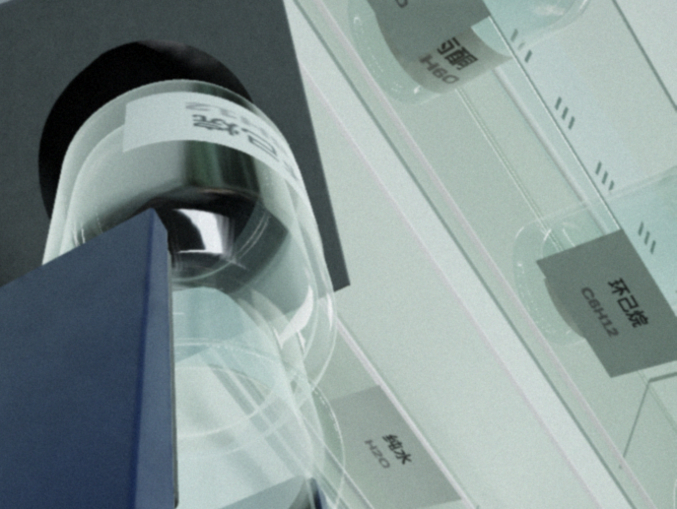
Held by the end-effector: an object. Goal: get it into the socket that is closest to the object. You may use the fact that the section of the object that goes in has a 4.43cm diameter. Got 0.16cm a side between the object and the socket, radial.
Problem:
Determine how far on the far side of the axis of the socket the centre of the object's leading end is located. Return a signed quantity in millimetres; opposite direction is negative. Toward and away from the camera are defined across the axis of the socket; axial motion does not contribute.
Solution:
+1

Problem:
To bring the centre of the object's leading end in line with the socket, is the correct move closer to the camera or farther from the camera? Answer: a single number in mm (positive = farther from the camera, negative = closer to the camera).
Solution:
-1

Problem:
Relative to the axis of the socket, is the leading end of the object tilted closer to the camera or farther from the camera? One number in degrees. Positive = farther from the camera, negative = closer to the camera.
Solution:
+15.9
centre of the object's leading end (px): (178, 194)
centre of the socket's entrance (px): (155, 168)
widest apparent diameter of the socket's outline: 249 px
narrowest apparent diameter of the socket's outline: 224 px
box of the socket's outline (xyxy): [39, 40, 266, 287]
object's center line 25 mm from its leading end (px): (180, 250)
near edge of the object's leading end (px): (69, 146)
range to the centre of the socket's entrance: 21.4 cm
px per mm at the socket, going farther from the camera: 4.8
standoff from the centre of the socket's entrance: 12 mm
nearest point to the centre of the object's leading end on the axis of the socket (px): (179, 175)
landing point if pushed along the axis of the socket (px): (155, 185)
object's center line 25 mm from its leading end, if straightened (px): (236, 214)
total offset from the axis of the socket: 3 mm
